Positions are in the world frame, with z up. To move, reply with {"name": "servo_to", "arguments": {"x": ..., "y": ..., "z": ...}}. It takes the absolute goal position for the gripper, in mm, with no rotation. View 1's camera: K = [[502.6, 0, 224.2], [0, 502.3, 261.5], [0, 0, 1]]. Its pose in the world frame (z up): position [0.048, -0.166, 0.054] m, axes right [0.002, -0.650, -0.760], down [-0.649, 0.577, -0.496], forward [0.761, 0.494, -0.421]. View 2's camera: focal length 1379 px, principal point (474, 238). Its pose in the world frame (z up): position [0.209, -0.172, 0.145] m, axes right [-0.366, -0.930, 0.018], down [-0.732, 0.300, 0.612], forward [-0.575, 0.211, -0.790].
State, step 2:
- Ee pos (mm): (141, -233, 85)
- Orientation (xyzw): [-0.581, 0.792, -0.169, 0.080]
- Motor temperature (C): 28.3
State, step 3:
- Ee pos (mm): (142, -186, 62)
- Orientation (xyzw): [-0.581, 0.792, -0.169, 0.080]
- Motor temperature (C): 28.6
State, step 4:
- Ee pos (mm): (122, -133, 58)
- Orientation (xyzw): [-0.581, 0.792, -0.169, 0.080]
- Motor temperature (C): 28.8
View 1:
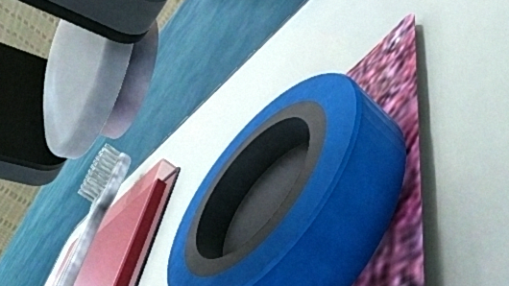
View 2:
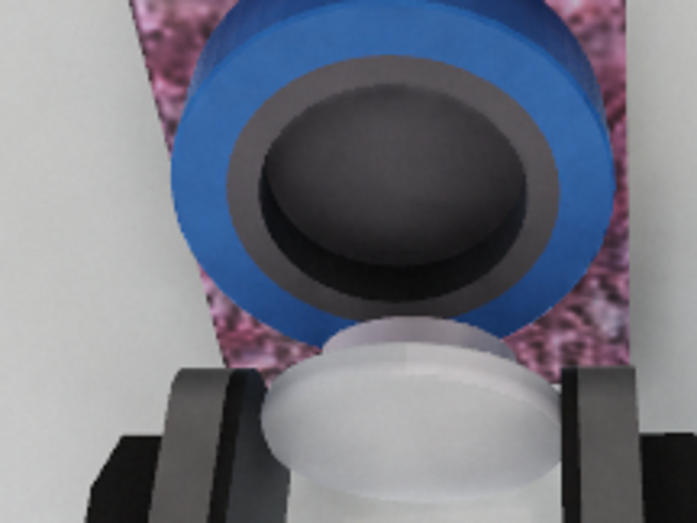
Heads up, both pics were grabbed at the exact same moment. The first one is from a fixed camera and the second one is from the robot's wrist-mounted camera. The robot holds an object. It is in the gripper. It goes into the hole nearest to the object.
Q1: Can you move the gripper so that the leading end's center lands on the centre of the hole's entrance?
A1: {"name": "servo_to", "arguments": {"x": 123, "y": -130, "z": 31}}

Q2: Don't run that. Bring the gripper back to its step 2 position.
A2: {"name": "servo_to", "arguments": {"x": 141, "y": -233, "z": 85}}
